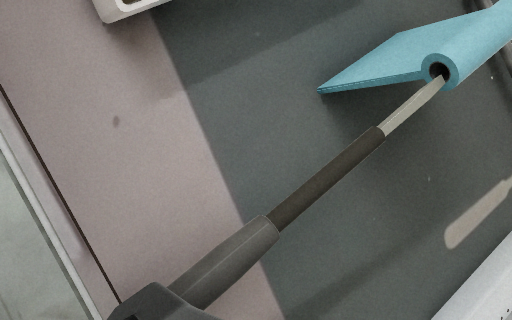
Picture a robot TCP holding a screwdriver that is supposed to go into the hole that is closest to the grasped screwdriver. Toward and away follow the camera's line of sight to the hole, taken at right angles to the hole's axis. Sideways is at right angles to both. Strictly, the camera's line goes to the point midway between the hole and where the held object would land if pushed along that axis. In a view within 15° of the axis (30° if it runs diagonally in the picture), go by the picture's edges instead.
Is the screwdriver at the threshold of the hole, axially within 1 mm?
yes
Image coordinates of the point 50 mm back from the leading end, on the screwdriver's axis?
[327, 177]
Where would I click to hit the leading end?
[443, 78]
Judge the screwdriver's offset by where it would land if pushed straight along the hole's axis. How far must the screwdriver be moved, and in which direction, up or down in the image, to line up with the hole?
2.3 mm up
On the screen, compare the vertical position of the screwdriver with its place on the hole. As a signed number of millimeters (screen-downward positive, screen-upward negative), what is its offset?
+2.3 mm
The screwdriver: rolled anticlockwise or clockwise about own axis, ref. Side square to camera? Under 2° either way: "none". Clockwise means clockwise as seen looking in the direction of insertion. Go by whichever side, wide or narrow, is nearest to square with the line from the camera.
clockwise
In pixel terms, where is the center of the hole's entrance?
[439, 72]
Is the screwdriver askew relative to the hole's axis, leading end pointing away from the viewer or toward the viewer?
toward
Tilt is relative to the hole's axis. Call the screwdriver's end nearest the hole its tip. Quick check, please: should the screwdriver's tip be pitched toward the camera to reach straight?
No
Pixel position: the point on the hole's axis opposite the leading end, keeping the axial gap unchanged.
[437, 73]
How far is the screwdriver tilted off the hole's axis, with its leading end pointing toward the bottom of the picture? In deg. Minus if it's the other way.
-1
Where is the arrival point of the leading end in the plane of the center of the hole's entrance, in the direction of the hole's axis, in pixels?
[444, 77]
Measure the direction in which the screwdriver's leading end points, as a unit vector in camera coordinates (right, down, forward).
[0.76, -0.62, 0.20]
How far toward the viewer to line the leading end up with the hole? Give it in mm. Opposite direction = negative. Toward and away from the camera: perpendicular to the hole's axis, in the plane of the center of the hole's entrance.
-0.2
